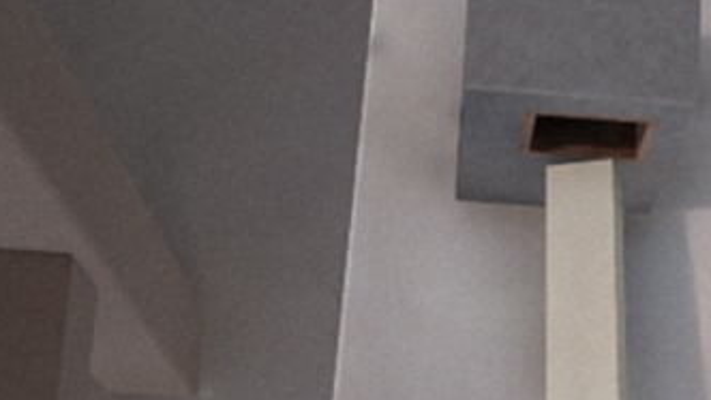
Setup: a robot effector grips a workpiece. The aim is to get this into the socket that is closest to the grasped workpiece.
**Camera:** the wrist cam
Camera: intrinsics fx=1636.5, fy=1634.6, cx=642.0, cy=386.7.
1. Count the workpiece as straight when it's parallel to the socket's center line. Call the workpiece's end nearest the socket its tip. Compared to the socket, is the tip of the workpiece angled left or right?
Left.
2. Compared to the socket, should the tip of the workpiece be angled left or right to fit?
Right.
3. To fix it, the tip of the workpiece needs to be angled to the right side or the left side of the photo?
It needs to be angled to the right side.
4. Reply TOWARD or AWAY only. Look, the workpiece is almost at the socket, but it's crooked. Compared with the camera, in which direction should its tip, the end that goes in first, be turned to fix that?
TOWARD
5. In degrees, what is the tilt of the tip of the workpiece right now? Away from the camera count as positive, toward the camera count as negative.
+14°
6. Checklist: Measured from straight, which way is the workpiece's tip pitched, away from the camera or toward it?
The tip is pitched 14° away from the camera.
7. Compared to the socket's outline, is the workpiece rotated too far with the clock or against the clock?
against
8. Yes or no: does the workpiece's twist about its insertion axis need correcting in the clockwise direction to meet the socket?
Yes
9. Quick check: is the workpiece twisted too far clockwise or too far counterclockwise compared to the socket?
counterclockwise
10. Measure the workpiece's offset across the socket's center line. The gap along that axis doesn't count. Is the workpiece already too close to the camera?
No
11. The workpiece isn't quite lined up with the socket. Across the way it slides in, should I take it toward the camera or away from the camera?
toward
